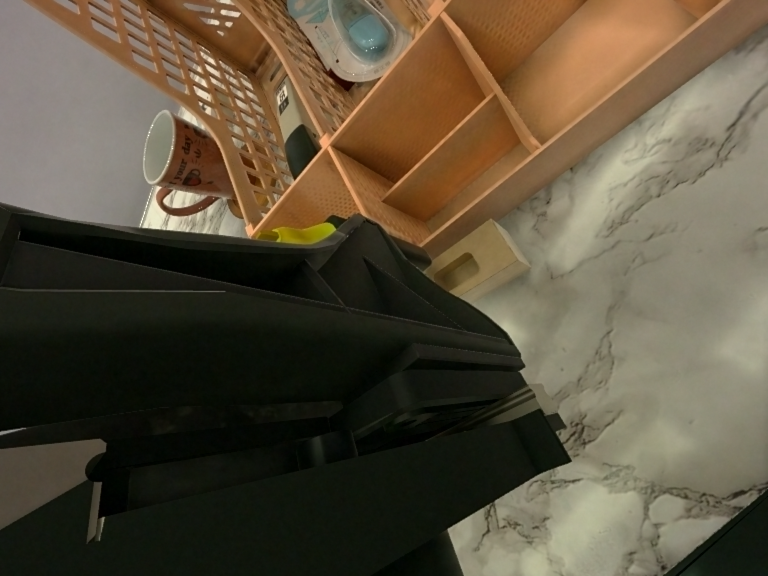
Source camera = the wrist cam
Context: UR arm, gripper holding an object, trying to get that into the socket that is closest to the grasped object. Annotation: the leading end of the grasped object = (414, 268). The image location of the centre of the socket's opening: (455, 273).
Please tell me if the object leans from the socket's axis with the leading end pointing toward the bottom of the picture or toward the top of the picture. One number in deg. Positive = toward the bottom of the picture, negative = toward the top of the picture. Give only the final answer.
-1
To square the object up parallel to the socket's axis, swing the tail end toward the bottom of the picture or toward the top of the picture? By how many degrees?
Up, 1°
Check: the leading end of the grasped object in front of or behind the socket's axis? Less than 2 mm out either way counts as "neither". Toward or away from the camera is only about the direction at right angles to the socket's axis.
Behind
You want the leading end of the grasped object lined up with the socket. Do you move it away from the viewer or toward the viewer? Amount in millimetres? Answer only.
Toward, 17.4 mm
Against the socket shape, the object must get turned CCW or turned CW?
CW
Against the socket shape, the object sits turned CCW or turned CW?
CCW
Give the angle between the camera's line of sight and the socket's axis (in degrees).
24°
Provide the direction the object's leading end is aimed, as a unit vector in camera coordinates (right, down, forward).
[0.58, 0.06, 0.81]
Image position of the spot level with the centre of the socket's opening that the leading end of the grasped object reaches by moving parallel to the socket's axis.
(428, 271)
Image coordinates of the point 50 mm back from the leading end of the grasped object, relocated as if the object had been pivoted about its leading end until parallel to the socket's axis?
(358, 254)
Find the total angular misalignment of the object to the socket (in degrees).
1°
